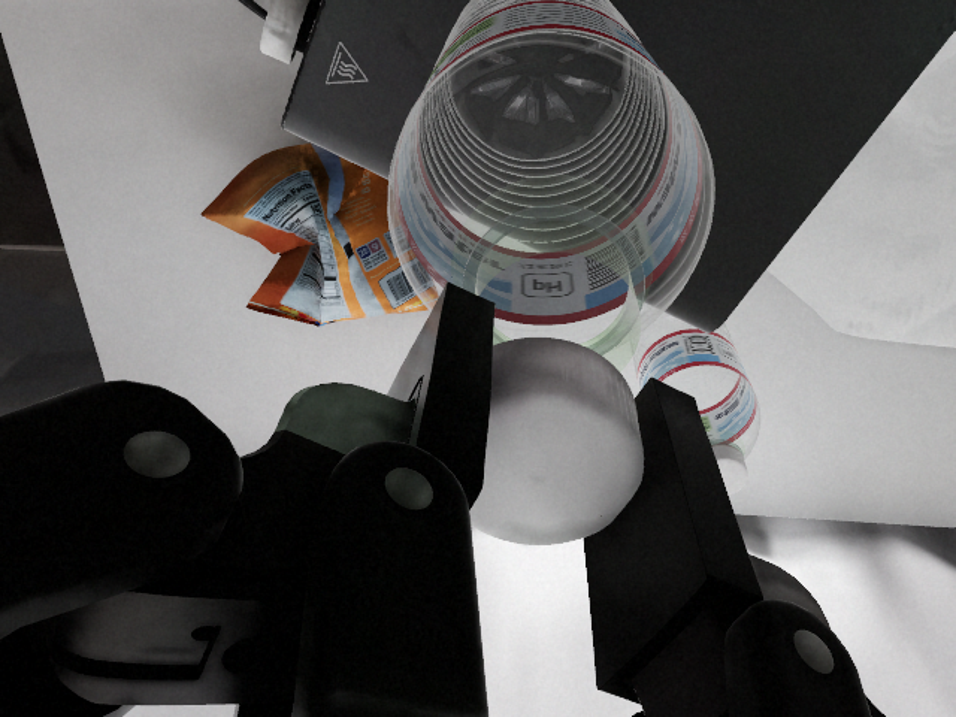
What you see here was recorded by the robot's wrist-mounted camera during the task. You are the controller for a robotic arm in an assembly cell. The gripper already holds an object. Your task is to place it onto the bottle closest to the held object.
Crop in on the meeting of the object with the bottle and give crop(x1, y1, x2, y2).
crop(340, 120, 750, 530)
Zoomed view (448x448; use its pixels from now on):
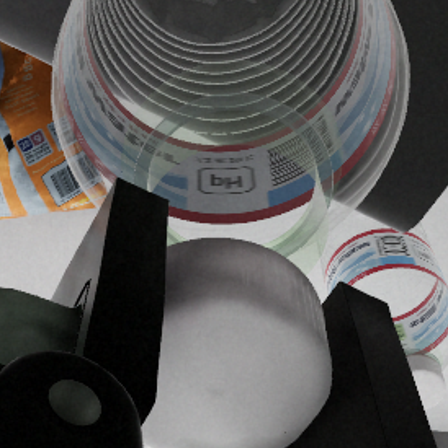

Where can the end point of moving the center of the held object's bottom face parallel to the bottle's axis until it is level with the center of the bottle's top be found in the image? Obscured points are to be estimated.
[214, 247]

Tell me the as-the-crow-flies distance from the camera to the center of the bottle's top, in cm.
11.5 cm

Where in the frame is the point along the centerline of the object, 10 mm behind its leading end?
[215, 381]

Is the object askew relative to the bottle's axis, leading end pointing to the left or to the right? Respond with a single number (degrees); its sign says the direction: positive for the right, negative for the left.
0

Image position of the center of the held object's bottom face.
[214, 329]

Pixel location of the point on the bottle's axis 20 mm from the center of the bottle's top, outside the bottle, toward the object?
[236, 267]

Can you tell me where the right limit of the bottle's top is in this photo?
[334, 186]

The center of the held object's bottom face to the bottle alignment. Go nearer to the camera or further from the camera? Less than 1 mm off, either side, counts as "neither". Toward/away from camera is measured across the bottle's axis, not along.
nearer

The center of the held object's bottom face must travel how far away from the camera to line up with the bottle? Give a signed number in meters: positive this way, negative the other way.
-0.0093

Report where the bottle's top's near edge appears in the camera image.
[230, 95]

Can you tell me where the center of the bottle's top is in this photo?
[232, 190]

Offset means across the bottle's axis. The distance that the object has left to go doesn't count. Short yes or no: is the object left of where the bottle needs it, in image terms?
Yes
